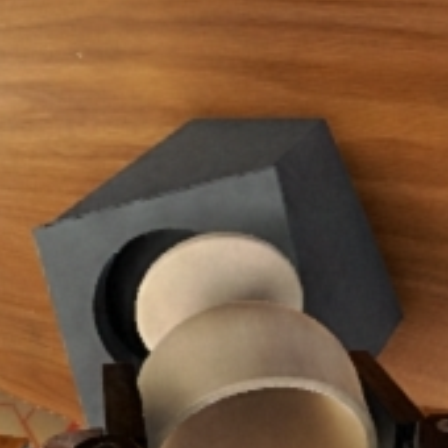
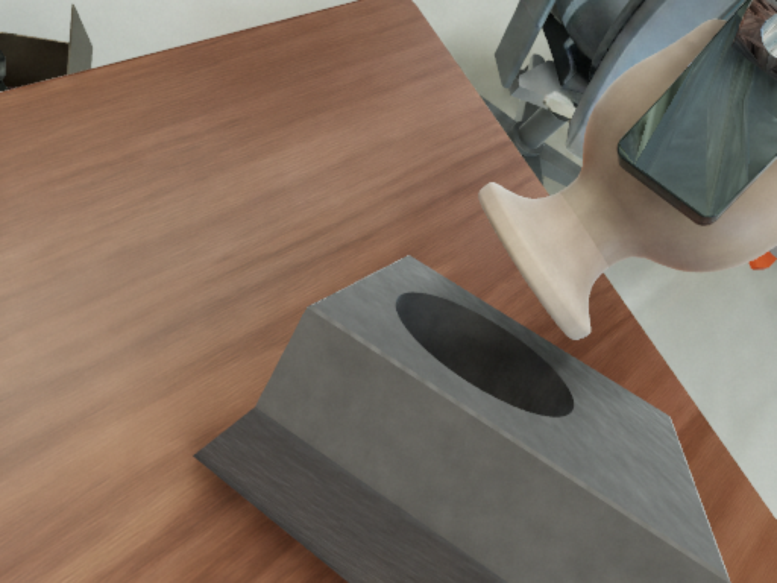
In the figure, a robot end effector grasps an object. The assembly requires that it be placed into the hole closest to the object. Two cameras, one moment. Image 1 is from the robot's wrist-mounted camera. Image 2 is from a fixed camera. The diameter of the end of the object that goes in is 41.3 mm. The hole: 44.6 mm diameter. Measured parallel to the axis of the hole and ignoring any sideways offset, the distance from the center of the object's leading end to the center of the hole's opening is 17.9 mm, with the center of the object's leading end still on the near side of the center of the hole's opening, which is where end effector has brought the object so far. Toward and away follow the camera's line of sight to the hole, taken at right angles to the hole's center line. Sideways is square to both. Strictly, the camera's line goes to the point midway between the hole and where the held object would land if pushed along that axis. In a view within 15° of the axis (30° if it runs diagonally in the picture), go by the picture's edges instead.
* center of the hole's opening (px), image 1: (173, 309)
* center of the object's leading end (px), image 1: (218, 302)
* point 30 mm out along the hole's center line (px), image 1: (163, 333)
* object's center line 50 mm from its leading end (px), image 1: (255, 444)
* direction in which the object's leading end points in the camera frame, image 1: [-0.02, -0.59, 0.80]
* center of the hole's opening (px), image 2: (484, 348)
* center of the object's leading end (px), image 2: (525, 266)
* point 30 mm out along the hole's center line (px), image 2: (560, 232)
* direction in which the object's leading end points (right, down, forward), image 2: [-0.80, 0.53, 0.28]
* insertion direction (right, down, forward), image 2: [-0.47, 0.83, 0.31]
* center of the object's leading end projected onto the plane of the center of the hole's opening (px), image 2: (485, 328)
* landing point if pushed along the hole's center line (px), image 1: (219, 290)

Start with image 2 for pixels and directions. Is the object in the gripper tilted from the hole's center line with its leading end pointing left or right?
left

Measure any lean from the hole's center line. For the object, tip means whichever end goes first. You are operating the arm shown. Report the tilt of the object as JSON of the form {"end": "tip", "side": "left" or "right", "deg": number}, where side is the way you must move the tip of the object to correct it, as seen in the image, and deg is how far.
{"end": "tip", "side": "right", "deg": 25.6}

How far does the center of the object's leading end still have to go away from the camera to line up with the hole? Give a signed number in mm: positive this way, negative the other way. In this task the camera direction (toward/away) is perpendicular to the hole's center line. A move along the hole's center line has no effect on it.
-13.5

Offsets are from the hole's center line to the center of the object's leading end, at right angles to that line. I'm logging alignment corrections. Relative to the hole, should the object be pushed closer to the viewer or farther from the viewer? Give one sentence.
It should be pushed closer to the viewer.
